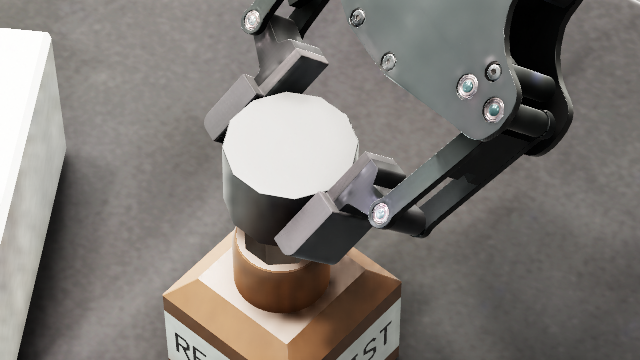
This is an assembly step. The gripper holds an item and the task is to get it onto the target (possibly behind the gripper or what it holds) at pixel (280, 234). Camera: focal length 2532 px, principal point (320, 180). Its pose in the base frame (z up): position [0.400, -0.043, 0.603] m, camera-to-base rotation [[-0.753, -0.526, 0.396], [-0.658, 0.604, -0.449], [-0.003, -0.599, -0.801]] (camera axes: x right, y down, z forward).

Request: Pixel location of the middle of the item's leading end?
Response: (290, 195)
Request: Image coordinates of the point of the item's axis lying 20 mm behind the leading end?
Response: (290, 149)
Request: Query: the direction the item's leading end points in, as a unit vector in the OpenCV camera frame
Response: [-0.02, 0.60, 0.80]
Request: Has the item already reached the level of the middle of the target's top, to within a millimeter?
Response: No
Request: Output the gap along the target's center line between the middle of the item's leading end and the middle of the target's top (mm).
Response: 3.9 mm
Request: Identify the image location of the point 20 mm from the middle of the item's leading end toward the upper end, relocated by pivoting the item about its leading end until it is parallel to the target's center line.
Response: (289, 149)
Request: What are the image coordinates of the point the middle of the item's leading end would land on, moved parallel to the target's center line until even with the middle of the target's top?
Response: (290, 204)
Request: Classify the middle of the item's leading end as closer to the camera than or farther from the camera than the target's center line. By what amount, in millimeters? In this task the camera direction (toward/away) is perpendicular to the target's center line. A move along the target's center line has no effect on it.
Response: Farther, 9.8 mm
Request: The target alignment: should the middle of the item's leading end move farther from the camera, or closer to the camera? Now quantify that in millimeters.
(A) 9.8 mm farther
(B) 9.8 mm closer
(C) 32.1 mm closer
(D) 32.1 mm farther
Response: B
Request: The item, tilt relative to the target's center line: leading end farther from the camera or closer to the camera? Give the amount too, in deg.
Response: 0°
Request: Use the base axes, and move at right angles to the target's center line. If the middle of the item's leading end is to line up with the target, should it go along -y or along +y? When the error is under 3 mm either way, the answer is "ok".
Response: +y
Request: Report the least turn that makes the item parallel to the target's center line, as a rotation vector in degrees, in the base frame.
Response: [-1, 1, 0]
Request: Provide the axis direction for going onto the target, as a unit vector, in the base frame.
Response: [0.00, 0.00, -1.00]
